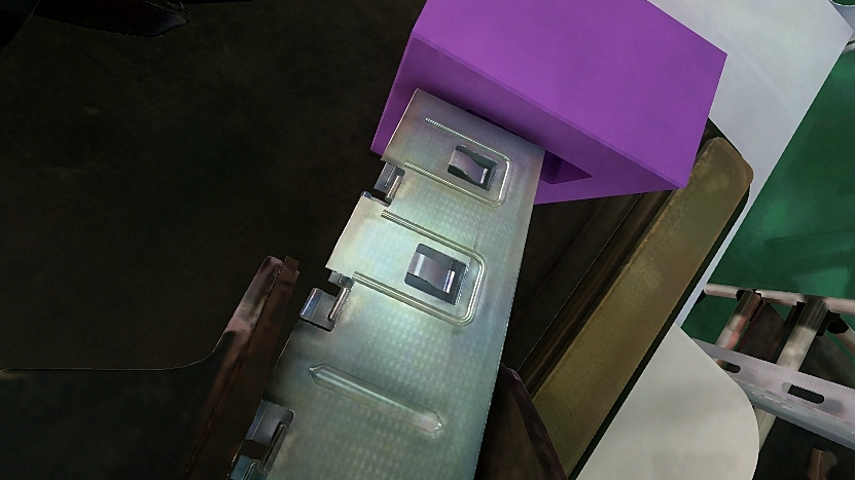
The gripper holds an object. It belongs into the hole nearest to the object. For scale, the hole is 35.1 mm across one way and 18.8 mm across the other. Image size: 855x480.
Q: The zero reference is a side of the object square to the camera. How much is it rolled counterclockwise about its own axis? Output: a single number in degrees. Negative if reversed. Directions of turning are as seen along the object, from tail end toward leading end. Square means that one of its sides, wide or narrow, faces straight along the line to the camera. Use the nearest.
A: -7
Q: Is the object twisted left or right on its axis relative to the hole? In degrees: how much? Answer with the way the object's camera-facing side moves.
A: left, 7 degrees
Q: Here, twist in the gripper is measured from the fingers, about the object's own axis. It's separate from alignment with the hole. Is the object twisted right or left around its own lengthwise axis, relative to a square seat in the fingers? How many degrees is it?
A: left, 14 degrees
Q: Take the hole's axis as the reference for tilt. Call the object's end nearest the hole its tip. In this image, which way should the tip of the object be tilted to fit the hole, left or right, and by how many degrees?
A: Right, 3 degrees
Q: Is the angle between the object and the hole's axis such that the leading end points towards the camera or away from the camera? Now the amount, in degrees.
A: away, 18 degrees
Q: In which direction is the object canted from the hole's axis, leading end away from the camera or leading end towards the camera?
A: away
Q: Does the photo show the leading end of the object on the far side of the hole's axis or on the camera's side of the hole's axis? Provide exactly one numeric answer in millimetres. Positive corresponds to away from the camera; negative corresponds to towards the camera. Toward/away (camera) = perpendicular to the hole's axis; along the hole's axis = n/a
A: -8
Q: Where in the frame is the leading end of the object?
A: [471, 132]
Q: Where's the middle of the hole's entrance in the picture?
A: [515, 151]
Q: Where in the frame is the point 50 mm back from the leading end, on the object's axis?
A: [387, 347]
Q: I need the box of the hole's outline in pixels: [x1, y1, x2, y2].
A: [444, 106, 595, 184]
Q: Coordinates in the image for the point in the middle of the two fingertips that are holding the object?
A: [381, 345]
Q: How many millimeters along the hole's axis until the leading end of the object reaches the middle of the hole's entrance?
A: 3 mm
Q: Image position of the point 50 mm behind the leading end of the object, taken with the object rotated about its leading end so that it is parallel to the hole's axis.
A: [380, 337]
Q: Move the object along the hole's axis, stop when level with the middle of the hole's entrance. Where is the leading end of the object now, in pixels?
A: [476, 122]
